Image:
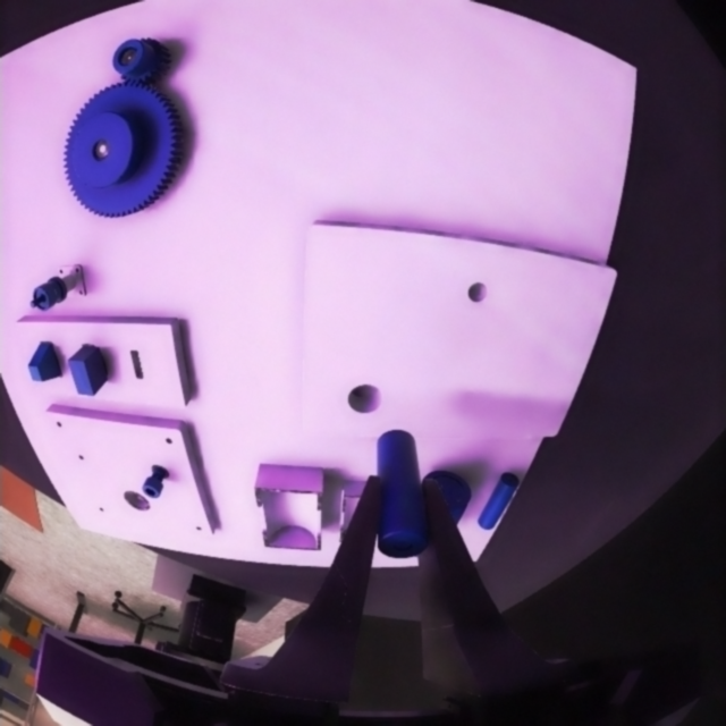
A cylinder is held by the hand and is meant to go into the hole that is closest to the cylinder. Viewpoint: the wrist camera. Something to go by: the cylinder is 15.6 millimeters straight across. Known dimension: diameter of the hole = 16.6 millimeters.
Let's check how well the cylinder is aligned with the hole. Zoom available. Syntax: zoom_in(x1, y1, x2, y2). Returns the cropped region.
zoom_in(290, 260, 580, 550)
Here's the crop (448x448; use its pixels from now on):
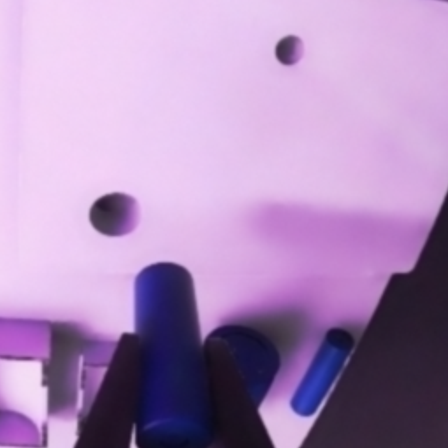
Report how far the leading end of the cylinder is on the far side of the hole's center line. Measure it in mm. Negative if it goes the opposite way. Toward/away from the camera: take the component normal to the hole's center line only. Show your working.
Leading end at (163, 284), hole at (116, 215)
Gap along the axis ≈ 37.4 mm
Pushed straight in, it lands at (149, 203)
Its miss has a component of 6.8 px nearer to the camera
Scale that way ≈ 2.6 px/mm
Offset = 6.8 / 2.6 = 2.6 mm
So: -2.6
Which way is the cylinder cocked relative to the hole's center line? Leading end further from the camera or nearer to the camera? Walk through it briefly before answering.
If it were straight, the cylinder would be seen about 43° from end-on
It's seen about 41° from end-on
Its tail end leans 43 - 41 = 2° nearer to the camera, so its leading end points further from the camera
So: further
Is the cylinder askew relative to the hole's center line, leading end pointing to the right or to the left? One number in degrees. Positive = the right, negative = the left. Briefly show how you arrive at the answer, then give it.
Leading end at (163, 284)
30 mm back along its center line: (170, 371)
If it were straight, that would be at (179, 373)
The difference has a component of 9.2 px to the left
At about 4.56 px/mm, that's 9.2 / 4.56 = 2.0 mm
Its tail end leans asin(2.0 / 30) = 4° that way, so its leading end points to the right
So: 4
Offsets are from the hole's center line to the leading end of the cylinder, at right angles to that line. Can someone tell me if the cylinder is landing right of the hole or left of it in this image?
It's landing right of it.
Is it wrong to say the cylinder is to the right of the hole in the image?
No
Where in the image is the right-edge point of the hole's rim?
(143, 211)
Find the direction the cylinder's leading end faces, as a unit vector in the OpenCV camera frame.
[0.02, -0.47, 0.88]
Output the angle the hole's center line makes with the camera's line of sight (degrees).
36
